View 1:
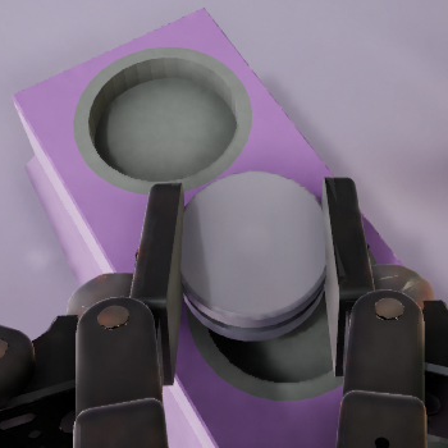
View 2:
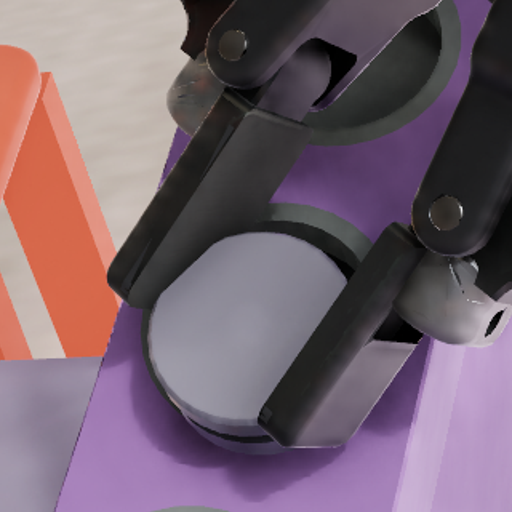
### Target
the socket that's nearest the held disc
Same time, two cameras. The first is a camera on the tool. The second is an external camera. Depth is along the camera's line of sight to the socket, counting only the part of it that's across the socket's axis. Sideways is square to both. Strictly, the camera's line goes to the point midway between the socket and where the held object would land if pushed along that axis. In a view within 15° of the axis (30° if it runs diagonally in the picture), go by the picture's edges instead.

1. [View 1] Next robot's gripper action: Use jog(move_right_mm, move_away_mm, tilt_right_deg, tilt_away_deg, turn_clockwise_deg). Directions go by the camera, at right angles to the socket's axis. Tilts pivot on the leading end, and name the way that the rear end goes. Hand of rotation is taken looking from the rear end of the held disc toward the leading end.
jog(7.9, -5.6, 1, 0, 0)
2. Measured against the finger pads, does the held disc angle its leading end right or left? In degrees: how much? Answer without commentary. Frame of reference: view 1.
0°
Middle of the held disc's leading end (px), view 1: [254, 269]
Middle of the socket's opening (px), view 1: [287, 297]
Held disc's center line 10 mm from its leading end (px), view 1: [253, 251]
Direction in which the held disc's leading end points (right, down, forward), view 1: [-0.07, 0.58, 0.81]
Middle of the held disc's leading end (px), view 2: [268, 362]
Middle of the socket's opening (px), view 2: [267, 316]
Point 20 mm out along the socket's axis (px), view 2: [242, 263]
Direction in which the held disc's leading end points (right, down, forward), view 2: [0.16, 0.47, 0.87]
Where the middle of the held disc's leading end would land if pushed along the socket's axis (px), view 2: [271, 367]
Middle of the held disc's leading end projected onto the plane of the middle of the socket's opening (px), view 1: [254, 272]
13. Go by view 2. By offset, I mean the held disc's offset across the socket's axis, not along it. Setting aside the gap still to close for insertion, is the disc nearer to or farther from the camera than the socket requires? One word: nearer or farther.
nearer
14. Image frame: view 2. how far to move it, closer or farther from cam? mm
farther, 9.1 mm
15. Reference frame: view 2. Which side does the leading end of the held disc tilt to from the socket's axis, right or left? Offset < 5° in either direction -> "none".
none
